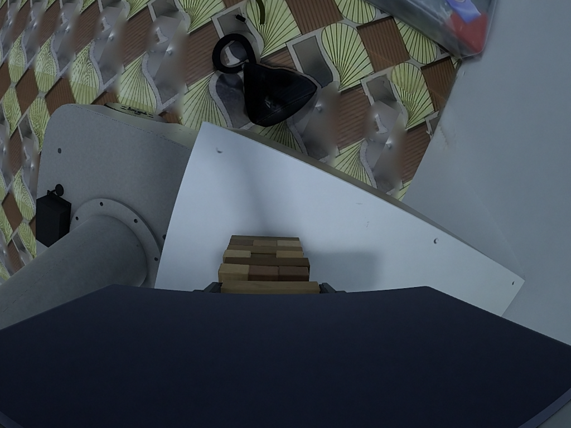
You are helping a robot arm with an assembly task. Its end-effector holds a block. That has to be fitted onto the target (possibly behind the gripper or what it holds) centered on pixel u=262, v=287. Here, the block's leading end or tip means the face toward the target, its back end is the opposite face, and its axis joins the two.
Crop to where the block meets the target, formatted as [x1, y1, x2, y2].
[200, 200, 350, 350]
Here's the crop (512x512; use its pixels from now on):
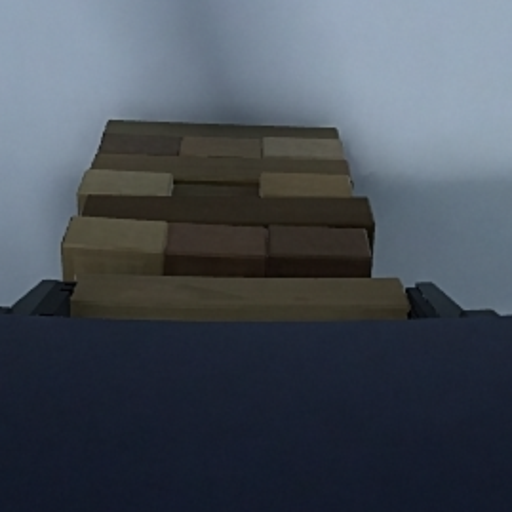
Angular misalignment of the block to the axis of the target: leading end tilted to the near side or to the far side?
Far side
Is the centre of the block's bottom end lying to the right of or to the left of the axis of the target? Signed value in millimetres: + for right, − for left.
5.1
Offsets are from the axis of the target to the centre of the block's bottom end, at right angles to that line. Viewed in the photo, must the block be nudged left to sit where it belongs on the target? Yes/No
Yes
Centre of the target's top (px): (214, 299)
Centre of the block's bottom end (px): (237, 323)
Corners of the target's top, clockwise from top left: (161, 251), (268, 256), (264, 343), (162, 339)
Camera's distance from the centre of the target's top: 19.6 cm
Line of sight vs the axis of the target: 34°
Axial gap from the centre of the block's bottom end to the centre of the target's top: 7.7 mm
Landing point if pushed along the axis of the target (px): (238, 302)
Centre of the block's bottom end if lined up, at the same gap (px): (212, 320)
